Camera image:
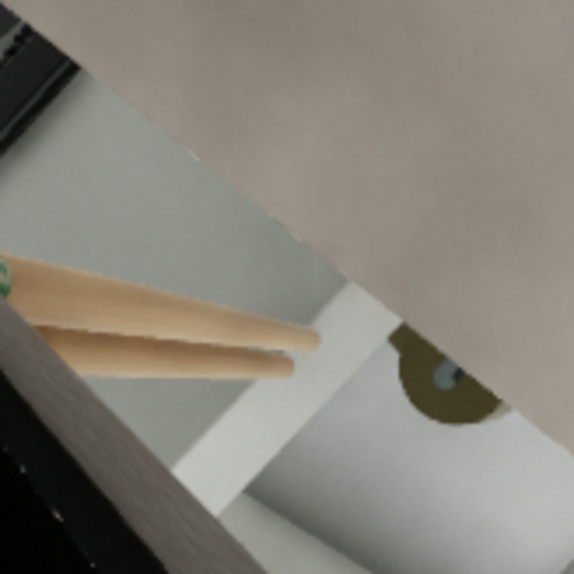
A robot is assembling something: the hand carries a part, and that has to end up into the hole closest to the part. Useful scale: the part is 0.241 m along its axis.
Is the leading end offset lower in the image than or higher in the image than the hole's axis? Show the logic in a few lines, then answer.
Leading end at (297, 353), hole at (454, 367)
Gap along the axis ≈ 129.7 mm
Pushed straight in, it lands at (424, 361)
Its miss has a component of 5.9 px up in the image
Scale that way ≈ 3.73 px/mm
Offset = 5.9 / 3.73 = 1.6 mm
So: higher

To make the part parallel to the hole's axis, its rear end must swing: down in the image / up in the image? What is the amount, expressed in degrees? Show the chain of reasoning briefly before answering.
Leading end at (297, 353)
50 mm back along its center line: (236, 345)
If it were straight, that would be at (218, 349)
The difference has a component of 3.1 px up in the image
At about 6.02 px/mm, that's 3.1 / 6.02 = 0.5 mm
Its rear end leans asin(0.5 / 50) = 1° that way, so its leading end points down in the image
So: down, 1 degree

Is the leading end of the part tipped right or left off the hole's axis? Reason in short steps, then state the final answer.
Leading end at (297, 353)
50 mm back along its center line: (236, 345)
If it were straight, that would be at (218, 349)
The difference has a component of 18.2 px right
At about 5.69 px/mm, that's 18.2 / 5.69 = 3.2 mm
Its rear end leans asin(3.2 / 50) = 4° that way, so its leading end points left
So: left

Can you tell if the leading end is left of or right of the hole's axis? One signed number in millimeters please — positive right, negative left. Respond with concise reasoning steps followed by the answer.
Leading end at (297, 353), hole at (454, 367)
Gap along the axis ≈ 129.7 mm
Pushed straight in, it lands at (424, 361)
Its miss has a component of 30.3 px left
Scale that way ≈ 3.67 px/mm
Offset = 30.3 / 3.67 = 8.3 mm
So: -8.3

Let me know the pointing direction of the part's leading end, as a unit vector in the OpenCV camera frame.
[0.25, 0.14, 0.96]

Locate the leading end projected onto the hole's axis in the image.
(338, 361)
